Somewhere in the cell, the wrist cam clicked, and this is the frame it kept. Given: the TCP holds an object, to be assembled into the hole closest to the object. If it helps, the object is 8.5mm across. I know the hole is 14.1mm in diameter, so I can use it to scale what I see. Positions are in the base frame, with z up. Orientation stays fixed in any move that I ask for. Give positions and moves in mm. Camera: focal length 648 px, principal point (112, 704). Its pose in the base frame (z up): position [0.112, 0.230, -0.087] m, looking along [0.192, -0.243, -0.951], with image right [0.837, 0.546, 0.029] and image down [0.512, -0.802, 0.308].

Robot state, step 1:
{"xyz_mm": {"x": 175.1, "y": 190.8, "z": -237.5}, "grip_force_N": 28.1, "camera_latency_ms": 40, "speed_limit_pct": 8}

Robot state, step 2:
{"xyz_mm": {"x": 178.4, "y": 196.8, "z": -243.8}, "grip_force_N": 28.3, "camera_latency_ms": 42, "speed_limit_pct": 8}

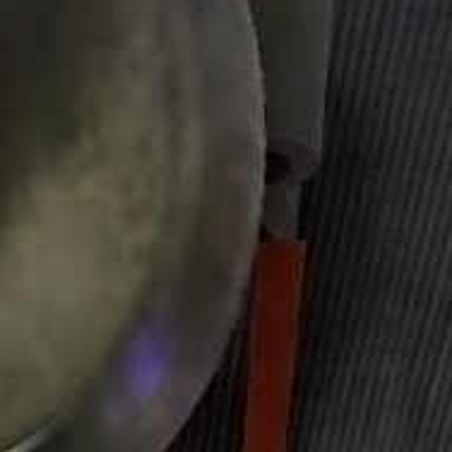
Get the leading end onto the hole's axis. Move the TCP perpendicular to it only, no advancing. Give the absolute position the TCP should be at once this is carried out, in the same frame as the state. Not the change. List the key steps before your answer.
Now at {"x": 178.4, "y": 196.8, "z": -243.8}
Move by {"x": -5.3, "y": -3.5, "z": 0.5}
x: 178.4 - 5.3 = 173.1
y: 196.8 - 3.5 = 193.3
z: -243.8 + 0.5 = -243.3
Answer: {"x": 173.1, "y": 193.3, "z": -243.3}
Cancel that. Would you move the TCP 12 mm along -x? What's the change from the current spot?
{"x": -12.0, "y": 0.0, "z": 0.0}
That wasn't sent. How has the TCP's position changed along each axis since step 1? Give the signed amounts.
{"x": 3.3, "y": 6.0, "z": -6.3}
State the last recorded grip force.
28.3 N
